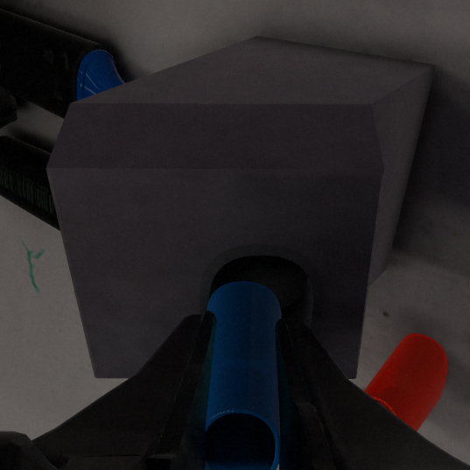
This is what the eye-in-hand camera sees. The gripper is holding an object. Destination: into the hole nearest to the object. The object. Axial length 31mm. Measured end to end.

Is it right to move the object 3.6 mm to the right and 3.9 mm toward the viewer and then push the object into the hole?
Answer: Yes. It's already straight, so go ahead.

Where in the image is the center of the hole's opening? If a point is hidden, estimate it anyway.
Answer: [261, 311]

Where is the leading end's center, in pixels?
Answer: [244, 324]

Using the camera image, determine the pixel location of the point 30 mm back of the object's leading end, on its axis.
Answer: [239, 448]

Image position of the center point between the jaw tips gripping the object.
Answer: [243, 312]

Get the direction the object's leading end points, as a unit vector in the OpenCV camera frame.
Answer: [0.00, -0.64, 0.77]

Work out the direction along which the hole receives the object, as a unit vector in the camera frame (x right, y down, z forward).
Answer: [0.00, -0.65, 0.76]

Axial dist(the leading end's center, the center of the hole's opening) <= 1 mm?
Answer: yes

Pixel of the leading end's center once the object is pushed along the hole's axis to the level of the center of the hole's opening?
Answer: [244, 322]

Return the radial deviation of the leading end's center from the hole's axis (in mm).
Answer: 5.3 mm
